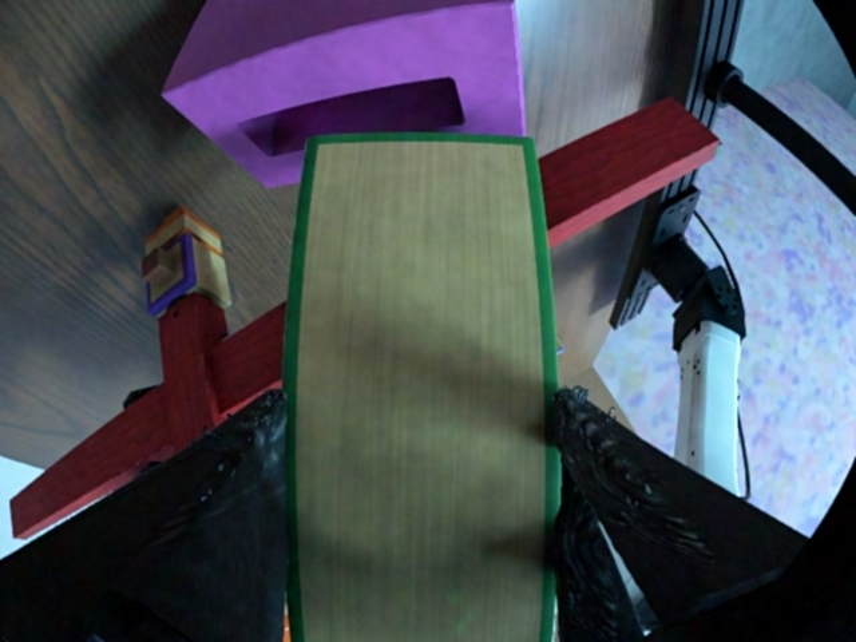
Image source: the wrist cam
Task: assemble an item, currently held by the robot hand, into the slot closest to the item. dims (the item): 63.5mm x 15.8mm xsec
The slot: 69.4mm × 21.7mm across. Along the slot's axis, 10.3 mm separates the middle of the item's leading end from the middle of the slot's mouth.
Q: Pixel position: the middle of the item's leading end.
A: (420, 146)
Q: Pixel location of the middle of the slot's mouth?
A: (346, 119)
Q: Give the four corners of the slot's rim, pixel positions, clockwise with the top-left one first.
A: (234, 123), (453, 76), (466, 124), (268, 157)
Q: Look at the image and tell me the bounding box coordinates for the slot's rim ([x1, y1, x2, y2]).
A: [234, 76, 466, 157]
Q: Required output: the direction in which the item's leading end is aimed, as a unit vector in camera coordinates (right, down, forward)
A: [-0.01, -0.97, 0.22]
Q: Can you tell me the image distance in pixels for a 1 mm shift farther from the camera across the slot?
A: 2.0
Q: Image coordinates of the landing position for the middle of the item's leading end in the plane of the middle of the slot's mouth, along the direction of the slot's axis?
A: (421, 119)
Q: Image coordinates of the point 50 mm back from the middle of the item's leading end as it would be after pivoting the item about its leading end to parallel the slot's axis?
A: (415, 316)
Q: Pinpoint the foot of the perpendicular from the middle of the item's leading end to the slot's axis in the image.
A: (342, 146)
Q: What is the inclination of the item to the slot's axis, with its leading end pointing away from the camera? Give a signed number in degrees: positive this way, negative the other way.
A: 0.9
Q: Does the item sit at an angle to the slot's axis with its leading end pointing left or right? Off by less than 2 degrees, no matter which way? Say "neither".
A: neither
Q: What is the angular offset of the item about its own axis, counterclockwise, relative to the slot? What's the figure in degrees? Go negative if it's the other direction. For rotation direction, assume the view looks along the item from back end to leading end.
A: -14.4
